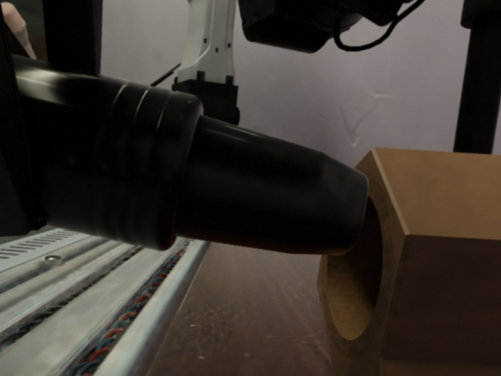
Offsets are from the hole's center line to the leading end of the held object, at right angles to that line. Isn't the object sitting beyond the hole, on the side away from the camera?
No
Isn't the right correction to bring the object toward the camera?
No
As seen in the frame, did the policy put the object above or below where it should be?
Above
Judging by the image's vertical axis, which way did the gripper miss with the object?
Up
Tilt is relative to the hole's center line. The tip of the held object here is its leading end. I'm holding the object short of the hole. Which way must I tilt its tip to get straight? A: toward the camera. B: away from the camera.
B
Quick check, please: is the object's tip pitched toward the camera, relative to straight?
Yes
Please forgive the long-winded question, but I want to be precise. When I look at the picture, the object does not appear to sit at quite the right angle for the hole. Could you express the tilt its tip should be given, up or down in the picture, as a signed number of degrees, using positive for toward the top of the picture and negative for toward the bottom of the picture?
+10°
